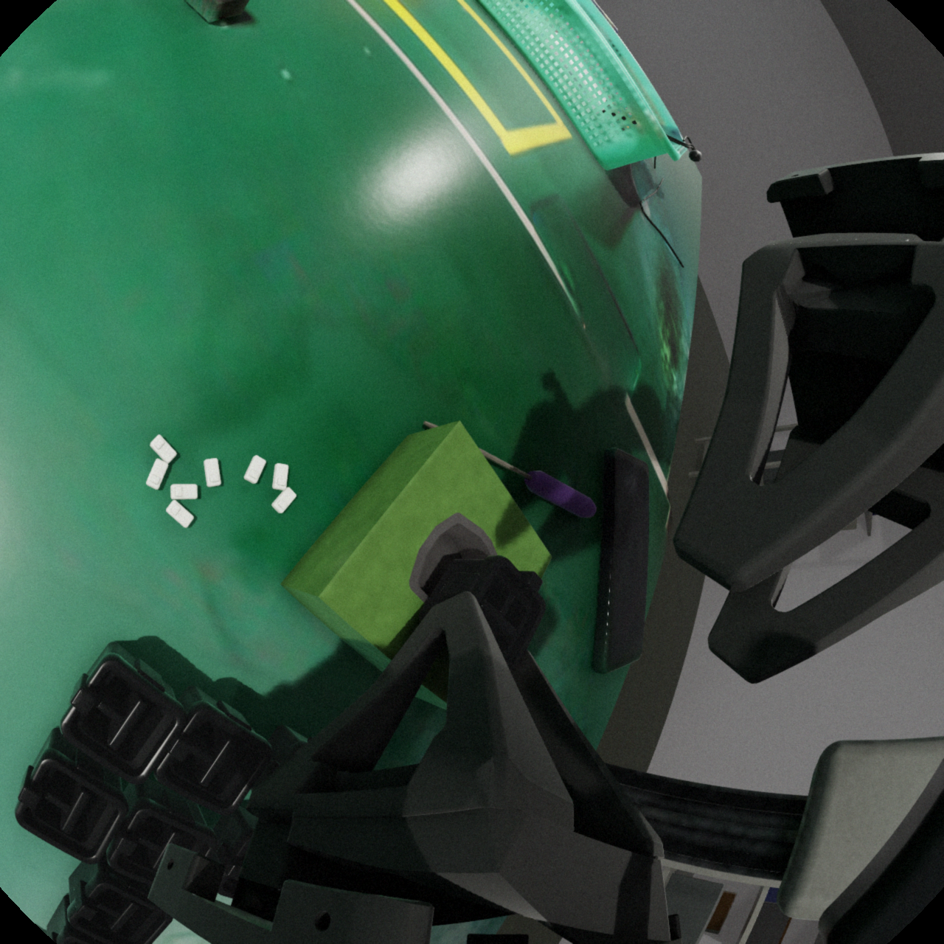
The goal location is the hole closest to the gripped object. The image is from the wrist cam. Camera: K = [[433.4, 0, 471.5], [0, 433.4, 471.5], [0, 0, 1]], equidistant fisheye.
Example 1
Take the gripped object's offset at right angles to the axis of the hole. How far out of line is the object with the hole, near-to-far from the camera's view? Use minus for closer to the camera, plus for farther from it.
-1 mm
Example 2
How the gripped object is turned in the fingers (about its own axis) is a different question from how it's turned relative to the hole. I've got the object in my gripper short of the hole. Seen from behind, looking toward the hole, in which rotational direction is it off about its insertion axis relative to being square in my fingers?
Counter-clockwise
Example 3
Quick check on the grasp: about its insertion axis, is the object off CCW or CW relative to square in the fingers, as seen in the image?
CCW
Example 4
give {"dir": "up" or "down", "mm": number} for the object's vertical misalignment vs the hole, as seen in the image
{"dir": "down", "mm": 11}
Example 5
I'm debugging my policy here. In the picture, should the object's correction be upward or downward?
Upward
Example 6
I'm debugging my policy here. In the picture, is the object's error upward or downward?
Downward
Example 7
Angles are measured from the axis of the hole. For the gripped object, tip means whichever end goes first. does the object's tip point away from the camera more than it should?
yes
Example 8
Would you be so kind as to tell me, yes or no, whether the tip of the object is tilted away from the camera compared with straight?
Yes
